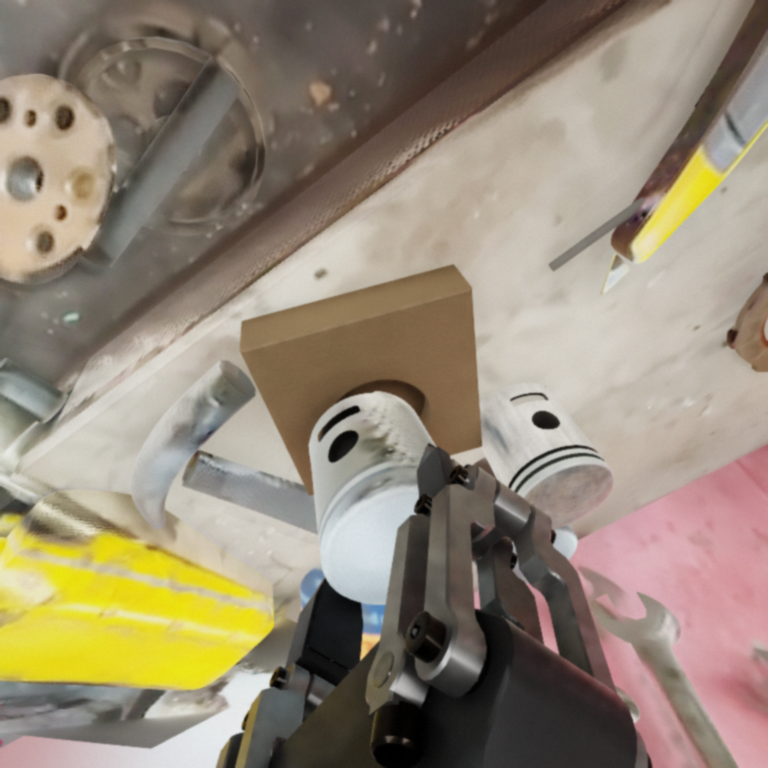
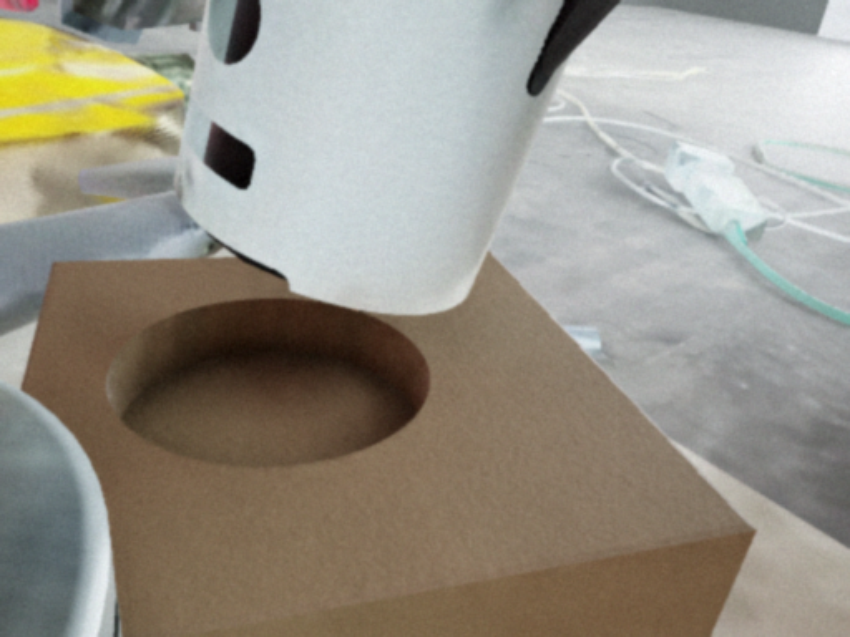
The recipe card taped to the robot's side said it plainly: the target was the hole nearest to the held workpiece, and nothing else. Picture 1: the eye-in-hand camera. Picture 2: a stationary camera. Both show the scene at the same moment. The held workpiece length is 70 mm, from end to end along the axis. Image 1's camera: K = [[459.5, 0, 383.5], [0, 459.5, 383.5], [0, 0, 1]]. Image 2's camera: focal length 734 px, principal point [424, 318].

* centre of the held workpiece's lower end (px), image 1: [367, 442]
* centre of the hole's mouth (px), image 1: [380, 422]
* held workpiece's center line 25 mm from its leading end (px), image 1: [377, 474]
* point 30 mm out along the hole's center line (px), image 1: [392, 464]
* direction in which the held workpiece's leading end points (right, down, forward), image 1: [-0.21, -0.44, 0.87]
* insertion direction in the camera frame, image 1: [-0.20, -0.61, 0.77]
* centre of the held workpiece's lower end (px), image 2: [330, 238]
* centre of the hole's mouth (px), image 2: [276, 368]
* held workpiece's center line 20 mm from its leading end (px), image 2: [359, 137]
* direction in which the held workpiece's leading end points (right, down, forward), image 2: [-0.31, 0.84, 0.44]
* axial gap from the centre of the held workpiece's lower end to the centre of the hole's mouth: 22.1 mm
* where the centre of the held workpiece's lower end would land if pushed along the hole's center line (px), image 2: [324, 340]
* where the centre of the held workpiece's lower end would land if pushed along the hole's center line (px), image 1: [360, 412]
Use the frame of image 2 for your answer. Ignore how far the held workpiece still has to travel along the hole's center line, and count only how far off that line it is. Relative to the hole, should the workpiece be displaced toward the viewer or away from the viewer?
Toward the viewer
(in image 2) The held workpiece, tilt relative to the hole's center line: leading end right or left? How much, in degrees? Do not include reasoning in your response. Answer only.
12° left
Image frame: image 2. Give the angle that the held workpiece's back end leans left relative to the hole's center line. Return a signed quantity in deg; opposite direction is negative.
-12
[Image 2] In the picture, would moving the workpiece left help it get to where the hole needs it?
Yes
